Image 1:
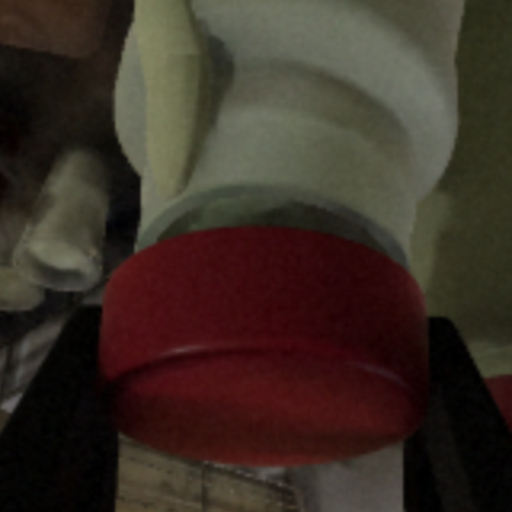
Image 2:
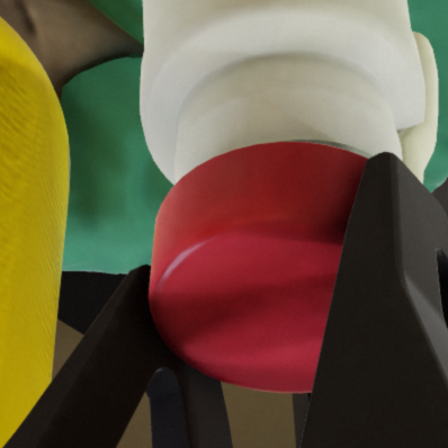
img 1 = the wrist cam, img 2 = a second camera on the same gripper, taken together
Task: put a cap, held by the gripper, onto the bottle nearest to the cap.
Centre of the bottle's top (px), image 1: (268, 275)
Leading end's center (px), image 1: (266, 315)
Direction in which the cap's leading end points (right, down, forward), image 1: [0.00, -0.92, 0.39]
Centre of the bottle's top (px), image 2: (297, 222)
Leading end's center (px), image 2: (291, 240)
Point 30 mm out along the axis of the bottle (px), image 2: (313, 395)
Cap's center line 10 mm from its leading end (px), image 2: (290, 295)
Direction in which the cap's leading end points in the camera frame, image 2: [-0.01, -0.74, 0.68]
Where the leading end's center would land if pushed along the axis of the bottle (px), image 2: (289, 216)
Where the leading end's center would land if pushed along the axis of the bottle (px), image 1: (269, 283)
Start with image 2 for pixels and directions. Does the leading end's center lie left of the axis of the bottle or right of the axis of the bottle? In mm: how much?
1.1 mm left
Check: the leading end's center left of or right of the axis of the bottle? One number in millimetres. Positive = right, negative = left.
-1.1
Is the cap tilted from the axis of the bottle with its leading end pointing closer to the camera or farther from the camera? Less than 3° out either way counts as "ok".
ok
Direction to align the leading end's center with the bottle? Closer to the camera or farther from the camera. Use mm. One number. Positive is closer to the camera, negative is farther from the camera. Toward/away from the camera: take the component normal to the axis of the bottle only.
-1.4
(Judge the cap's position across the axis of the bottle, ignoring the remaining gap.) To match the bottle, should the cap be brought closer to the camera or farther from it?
Farther
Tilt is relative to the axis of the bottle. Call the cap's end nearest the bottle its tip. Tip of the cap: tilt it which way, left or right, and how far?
4° to the left
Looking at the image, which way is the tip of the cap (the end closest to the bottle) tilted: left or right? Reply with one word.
right
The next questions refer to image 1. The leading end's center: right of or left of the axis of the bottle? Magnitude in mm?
0.3 mm right
